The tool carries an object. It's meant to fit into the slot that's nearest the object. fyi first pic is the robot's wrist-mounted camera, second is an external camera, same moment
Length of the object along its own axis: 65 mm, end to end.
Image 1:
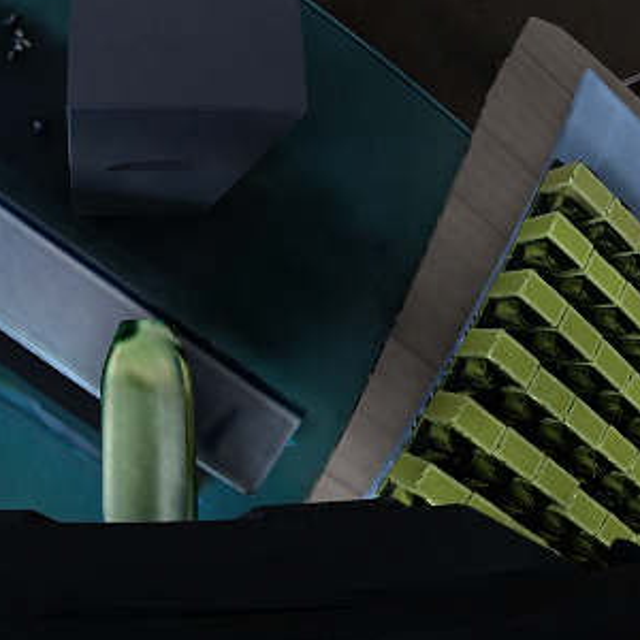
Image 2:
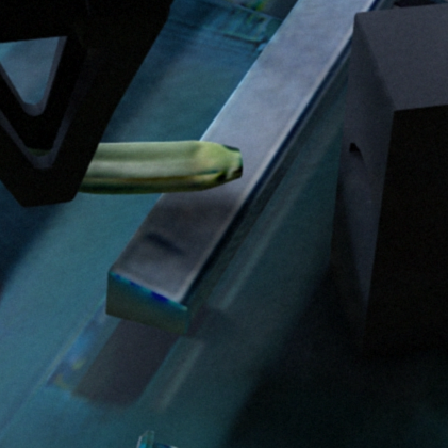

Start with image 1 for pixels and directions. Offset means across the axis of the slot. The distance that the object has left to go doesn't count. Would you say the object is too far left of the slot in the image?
Yes

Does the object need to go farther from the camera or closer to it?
Farther from the camera, by 5 mm.

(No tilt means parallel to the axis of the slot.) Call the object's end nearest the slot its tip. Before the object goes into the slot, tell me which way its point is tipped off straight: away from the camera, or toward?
Away

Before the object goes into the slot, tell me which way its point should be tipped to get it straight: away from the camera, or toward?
Toward
